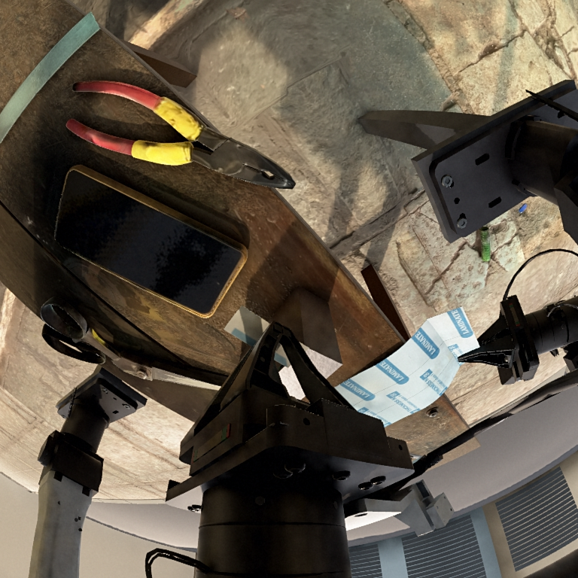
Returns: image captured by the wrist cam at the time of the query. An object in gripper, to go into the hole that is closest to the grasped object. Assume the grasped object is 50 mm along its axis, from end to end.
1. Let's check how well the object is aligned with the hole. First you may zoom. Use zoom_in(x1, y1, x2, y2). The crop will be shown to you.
zoom_in(210, 280, 350, 420)
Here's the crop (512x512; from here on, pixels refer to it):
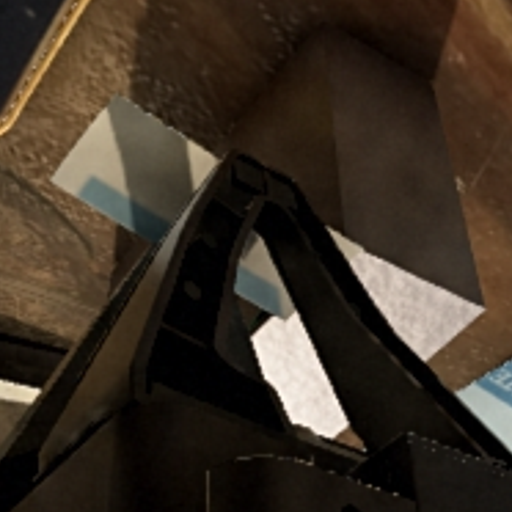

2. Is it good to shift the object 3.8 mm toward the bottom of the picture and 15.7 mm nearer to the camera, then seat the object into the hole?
Not yet. That move goes the wrong way. Tilt the object's rear end 6 degrees toward the bottom of the picture and 5 degrees nearer to the camera, pivoting on its leading end. Move the object 3.8 mm toward the bottom of the picture and 15.7 mm further from the camera. Then slide it straight in.

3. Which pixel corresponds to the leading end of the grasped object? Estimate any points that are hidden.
[324, 283]

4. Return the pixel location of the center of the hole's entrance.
[285, 288]

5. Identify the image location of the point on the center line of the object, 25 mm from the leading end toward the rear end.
[207, 213]

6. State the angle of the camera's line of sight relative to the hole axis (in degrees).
64

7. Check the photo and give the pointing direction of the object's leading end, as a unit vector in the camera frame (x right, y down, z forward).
[0.80, 0.55, 0.24]

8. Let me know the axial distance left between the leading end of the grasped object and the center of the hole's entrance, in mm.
1.0

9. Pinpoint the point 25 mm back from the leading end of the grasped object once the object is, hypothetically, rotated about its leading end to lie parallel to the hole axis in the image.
[204, 227]

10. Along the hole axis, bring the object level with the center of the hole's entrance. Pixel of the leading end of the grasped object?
[328, 285]
